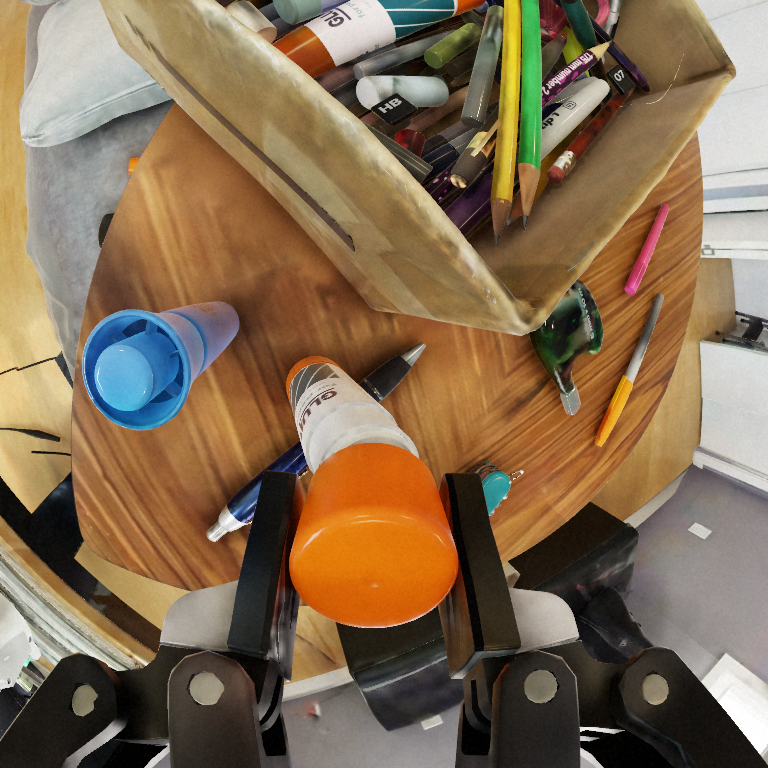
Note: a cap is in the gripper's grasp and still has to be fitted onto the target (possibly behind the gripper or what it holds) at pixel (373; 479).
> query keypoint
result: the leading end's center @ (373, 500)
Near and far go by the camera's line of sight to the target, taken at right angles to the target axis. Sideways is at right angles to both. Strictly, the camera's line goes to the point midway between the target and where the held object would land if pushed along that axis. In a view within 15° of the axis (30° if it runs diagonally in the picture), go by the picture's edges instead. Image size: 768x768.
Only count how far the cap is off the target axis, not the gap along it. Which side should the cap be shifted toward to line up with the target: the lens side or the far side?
the lens side
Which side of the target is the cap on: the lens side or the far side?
the far side
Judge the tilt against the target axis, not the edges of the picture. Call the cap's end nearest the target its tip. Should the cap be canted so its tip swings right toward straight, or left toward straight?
Left
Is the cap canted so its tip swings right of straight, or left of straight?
Right
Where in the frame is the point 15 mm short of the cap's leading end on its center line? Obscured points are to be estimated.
(375, 542)
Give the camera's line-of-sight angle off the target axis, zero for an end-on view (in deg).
32
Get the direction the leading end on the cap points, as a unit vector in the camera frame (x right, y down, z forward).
[-0.06, -0.24, 0.97]
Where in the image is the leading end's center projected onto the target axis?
(380, 490)
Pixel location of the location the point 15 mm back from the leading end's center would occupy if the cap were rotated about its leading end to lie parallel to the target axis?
(396, 539)
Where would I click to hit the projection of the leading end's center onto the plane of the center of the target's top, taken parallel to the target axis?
(366, 488)
